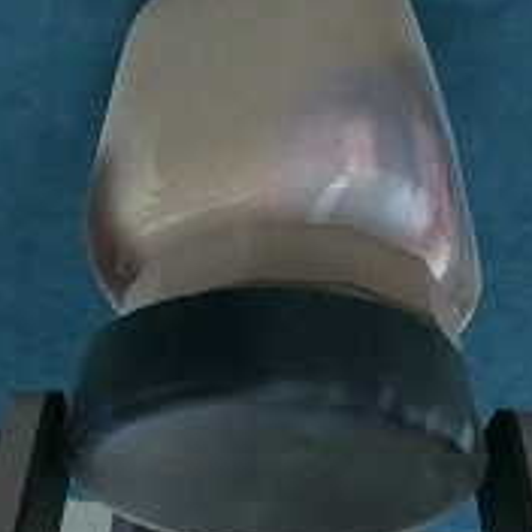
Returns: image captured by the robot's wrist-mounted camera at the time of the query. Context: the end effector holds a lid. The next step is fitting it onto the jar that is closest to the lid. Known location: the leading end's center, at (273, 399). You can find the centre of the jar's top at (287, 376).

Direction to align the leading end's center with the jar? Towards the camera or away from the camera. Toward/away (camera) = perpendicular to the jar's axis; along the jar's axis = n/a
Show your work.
Leading end at (273, 399), jar at (287, 376)
Gap along the axis ≈ 7.0 mm
Pushed straight on, it lands at (273, 361)
Its miss has a component of 15.0 px towards the camera
Scale that way ≈ 2.84 px/mm
Offset = 15.0 / 2.84 = 5.3 mm
=> Away

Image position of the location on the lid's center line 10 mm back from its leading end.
(272, 459)

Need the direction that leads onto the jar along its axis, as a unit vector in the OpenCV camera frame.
[0.03, -0.70, 0.71]

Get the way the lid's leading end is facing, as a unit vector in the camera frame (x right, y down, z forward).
[0.03, -0.72, 0.70]

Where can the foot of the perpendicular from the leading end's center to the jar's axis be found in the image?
(287, 414)
